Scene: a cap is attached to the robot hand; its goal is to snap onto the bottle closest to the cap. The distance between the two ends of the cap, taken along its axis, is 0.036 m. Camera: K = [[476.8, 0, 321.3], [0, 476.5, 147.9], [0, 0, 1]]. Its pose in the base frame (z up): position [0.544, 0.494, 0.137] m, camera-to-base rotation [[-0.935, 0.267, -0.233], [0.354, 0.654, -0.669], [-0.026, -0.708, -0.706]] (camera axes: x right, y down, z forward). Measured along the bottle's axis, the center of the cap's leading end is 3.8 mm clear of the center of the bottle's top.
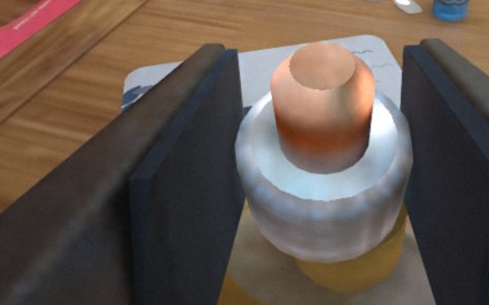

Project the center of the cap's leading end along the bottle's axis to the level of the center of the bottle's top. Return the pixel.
[325, 201]
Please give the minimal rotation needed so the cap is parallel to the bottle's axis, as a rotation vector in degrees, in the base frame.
[11, -4, 0]
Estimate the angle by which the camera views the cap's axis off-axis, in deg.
29
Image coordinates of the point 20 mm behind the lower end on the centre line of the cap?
[323, 132]
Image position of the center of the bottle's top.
[347, 201]
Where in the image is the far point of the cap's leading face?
[326, 128]
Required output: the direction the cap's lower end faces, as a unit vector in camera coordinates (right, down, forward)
[0.02, 0.56, 0.83]
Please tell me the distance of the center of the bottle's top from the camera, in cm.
10.0 cm
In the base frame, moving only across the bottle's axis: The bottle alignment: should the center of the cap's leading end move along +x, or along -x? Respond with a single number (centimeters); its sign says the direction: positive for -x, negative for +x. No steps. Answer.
+0.4
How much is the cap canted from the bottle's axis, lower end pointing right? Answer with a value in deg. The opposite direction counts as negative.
-1
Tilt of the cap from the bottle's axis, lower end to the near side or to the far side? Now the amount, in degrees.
11° to the far side
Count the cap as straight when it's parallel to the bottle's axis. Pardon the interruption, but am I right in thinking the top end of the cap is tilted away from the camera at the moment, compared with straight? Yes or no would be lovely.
No
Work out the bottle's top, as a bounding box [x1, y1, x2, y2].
[287, 157, 408, 252]
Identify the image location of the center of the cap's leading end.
[325, 189]
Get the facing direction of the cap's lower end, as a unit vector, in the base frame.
[-0.06, -0.18, -0.98]
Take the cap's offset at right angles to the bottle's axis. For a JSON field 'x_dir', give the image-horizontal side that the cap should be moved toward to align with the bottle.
right
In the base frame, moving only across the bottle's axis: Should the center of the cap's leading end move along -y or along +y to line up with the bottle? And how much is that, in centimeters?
0.2 cm +y
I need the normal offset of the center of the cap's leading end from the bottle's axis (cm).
0.5
